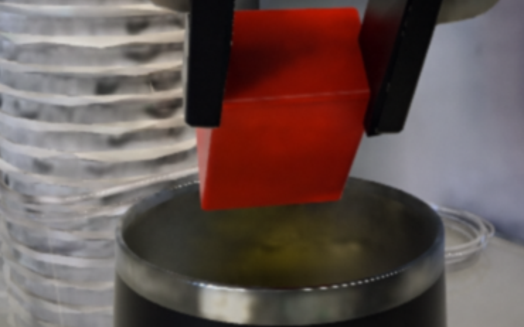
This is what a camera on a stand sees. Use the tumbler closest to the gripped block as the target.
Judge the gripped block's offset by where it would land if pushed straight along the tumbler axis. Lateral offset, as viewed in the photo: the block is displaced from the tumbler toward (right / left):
Left
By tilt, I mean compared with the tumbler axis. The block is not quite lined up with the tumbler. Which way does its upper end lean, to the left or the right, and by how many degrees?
To the right, 8.5°
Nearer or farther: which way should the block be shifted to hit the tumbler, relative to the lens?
Nearer
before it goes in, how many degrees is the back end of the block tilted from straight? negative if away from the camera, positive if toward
+27.3°
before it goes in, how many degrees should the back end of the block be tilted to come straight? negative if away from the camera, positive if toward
-27.3°
